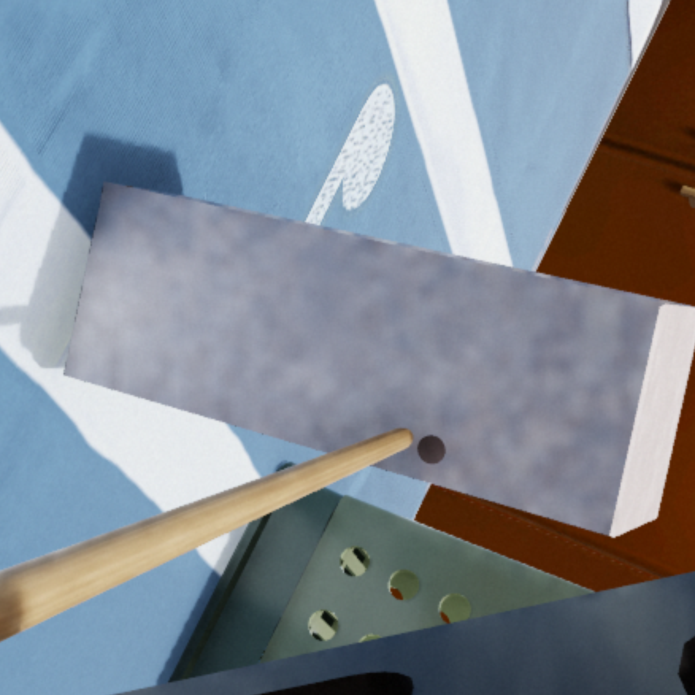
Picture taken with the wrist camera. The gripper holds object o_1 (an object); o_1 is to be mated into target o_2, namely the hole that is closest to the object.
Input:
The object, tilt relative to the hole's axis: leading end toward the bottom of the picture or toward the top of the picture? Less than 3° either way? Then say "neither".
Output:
Up
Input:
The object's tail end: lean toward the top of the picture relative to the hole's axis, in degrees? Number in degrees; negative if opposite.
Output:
-5
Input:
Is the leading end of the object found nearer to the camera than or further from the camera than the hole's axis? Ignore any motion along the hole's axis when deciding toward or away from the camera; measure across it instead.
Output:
Further
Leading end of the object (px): [406, 436]
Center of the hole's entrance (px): [431, 449]
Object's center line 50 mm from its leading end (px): [304, 478]
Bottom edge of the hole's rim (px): [434, 464]
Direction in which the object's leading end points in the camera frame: [0.50, 0.00, 0.86]
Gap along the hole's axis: 1 mm
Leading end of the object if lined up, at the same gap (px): [429, 450]
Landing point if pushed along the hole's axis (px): [408, 435]
